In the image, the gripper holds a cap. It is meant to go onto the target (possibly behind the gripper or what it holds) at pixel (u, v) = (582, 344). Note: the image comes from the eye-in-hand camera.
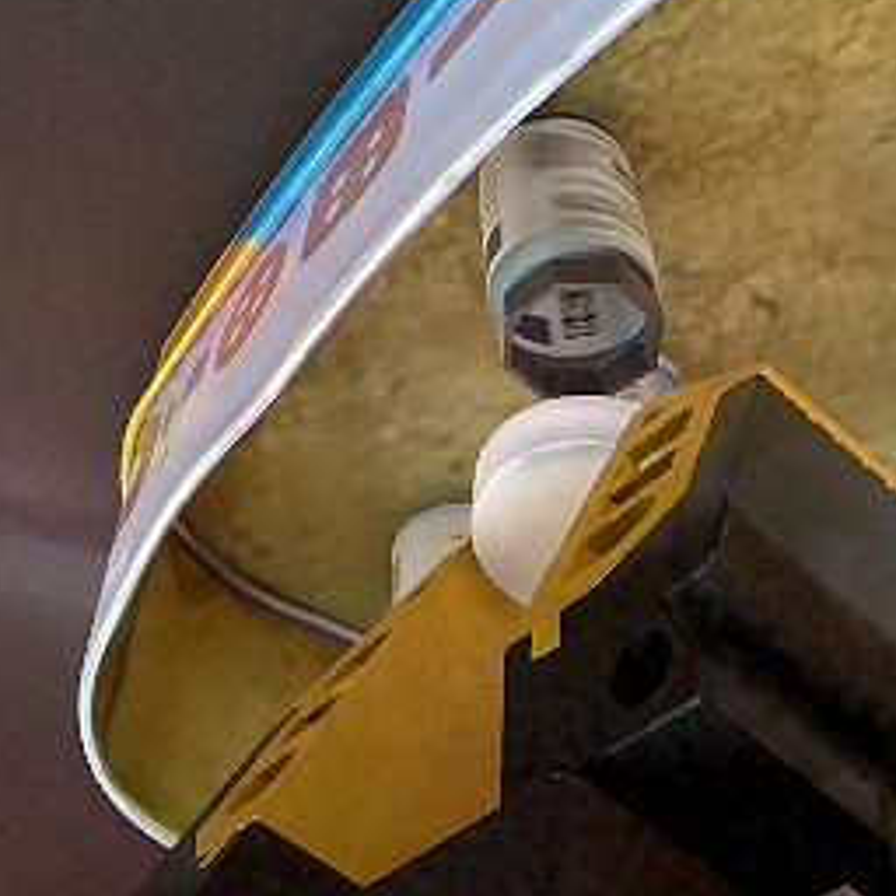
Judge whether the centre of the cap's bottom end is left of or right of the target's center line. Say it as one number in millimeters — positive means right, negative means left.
-2.2

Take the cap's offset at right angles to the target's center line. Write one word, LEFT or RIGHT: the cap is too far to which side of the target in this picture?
LEFT

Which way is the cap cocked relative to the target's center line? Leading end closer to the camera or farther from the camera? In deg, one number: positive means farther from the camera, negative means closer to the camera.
8

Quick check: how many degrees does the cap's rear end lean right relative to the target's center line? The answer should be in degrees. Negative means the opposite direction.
-5

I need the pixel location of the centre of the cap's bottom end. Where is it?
[589, 485]

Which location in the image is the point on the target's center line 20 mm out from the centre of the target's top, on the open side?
[597, 433]

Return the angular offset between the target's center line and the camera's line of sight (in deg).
43°

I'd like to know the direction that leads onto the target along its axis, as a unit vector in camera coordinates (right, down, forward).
[0.00, -0.57, 0.82]

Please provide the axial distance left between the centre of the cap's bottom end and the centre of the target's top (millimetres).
29.9 mm

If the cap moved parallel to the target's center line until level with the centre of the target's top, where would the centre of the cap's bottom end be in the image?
[568, 345]
